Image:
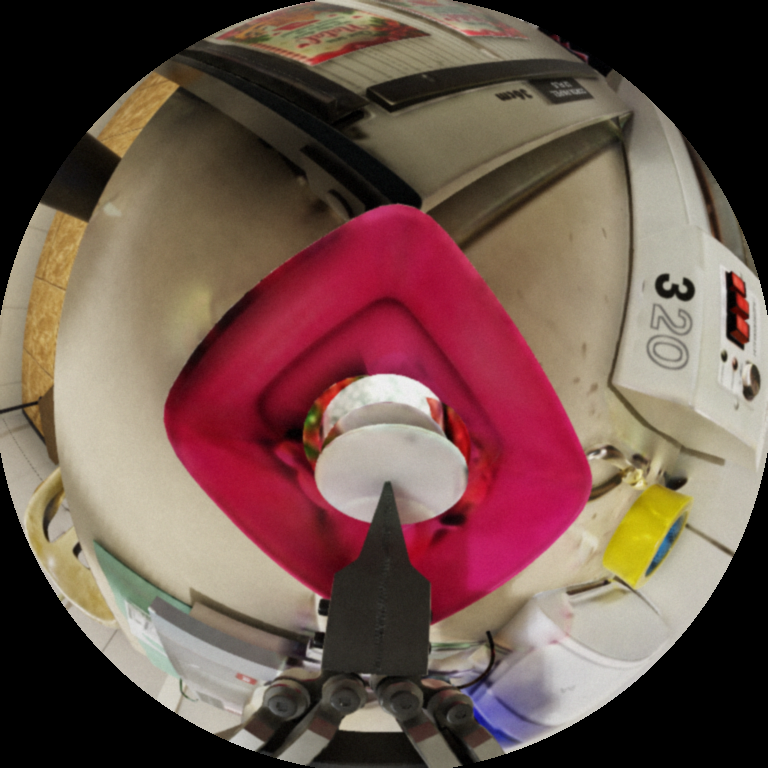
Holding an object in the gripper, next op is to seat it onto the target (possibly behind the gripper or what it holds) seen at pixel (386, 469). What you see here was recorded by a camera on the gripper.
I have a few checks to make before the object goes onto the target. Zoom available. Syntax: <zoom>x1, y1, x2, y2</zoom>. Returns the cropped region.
<zoom>250, 290, 540, 580</zoom>
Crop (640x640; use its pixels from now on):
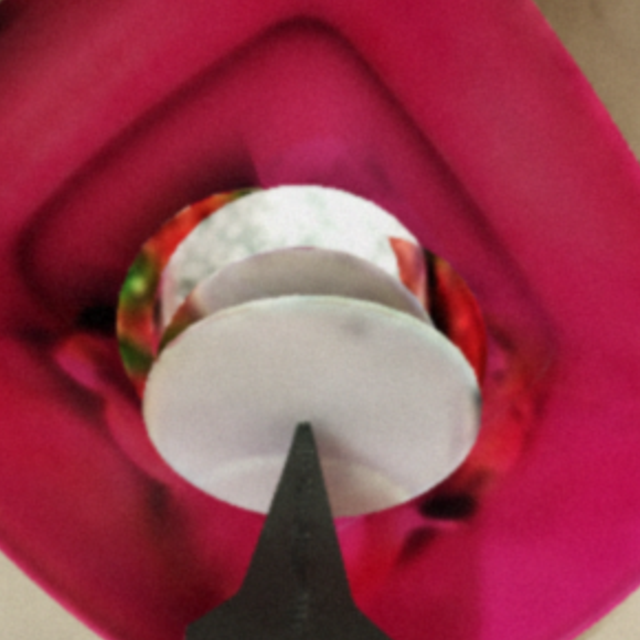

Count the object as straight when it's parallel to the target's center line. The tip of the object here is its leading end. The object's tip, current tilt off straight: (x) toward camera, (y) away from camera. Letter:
x

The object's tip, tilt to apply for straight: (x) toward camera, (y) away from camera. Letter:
y

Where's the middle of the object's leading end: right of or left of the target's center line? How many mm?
right, 0.6 mm

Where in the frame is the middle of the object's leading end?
(312, 424)

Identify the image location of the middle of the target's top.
(301, 395)

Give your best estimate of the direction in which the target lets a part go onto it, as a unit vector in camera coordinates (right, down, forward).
[-0.09, -0.12, 0.99]

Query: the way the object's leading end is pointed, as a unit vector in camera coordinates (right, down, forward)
[0.04, -0.50, 0.87]

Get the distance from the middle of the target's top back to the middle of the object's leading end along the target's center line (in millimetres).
12.2 mm

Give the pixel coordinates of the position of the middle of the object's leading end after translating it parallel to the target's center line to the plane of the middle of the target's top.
(304, 392)
